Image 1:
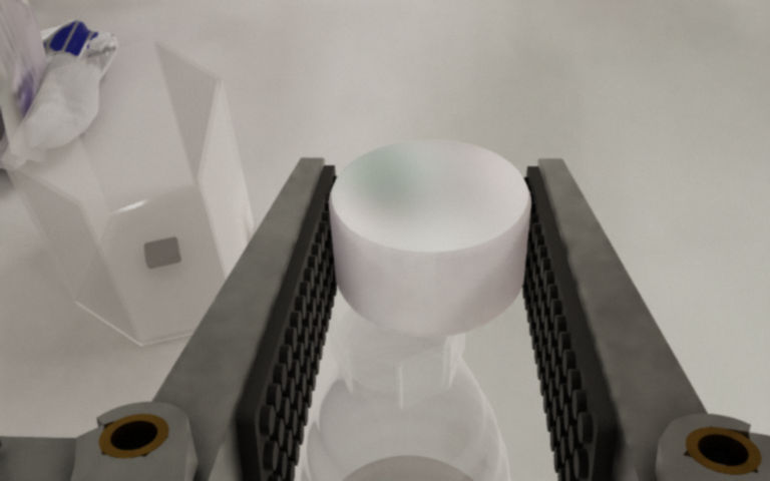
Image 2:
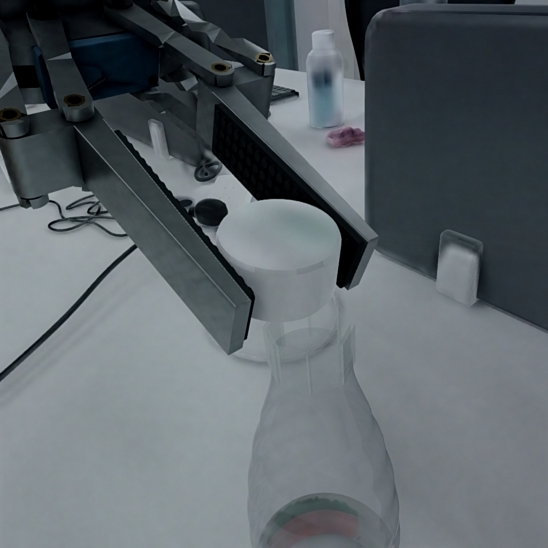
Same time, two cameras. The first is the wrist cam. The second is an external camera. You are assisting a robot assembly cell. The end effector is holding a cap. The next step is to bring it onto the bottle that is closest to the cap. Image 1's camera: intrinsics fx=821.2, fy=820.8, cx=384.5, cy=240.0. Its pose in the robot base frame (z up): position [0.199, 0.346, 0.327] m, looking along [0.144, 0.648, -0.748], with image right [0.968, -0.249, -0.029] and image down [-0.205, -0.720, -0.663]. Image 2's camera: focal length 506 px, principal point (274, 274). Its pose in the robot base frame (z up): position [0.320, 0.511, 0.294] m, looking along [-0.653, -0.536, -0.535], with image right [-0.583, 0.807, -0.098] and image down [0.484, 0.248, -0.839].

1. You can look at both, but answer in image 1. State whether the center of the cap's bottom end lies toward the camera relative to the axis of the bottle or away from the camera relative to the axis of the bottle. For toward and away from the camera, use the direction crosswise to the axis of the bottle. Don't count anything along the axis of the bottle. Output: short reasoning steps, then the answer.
Image 1: lower end at (429, 276), bottle at (395, 307)
Image 2: lower end at (277, 283), bottle at (308, 324)
Let g be the gap along the axis, d the offset away from image 1's camera, and s the offset to the right in image 1
s ≈ 6.3 mm
In image 1 it looks 5.4 mm out along the axis: 0.6 g + 0.8 d - 0.03 s = 5.4
In image 2 it looks 12.3 mm out along the axis: 0.78 g - 0.48 d - 0.39 s = 12.3
Solving: g = 15.9 mm, d = -4.9 mm
Final answer: Toward
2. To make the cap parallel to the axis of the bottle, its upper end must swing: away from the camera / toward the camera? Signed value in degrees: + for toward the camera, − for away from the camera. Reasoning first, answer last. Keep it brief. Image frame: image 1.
Lower end at (429, 276)
10 mm back along its center line: (429, 231)
If it were straight, that would be at (429, 238)
The difference has a component of 8.0 px away from the camera
At about 4.39 px/mm, that's 8.0 / 4.39 = 1.8 mm
Its upper end leans asin(1.8 / 10) = 10° that way, so its lower end points toward the camera
Final answer: 10
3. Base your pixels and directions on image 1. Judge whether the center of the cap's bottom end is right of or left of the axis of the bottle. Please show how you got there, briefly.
Lower end at (429, 276), bottle at (395, 307)
Gap along the axis ≈ 15.9 mm
Pushed straight on, it lands at (428, 328)
Its miss has a component of 32.4 px right
Scale that way ≈ 5.15 px/mm
Offset = 32.4 / 5.15 = 6.3 mm
Final answer: Right
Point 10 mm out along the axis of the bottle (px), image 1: (394, 275)
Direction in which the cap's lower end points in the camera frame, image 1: [0.03, 0.79, 0.62]
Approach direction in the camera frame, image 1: [0.03, 0.66, 0.75]
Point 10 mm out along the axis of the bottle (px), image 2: (306, 298)
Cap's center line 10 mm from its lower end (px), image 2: (278, 256)
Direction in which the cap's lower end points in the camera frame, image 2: [-0.02, 0.76, 0.65]
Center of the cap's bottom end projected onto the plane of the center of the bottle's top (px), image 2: (282, 327)
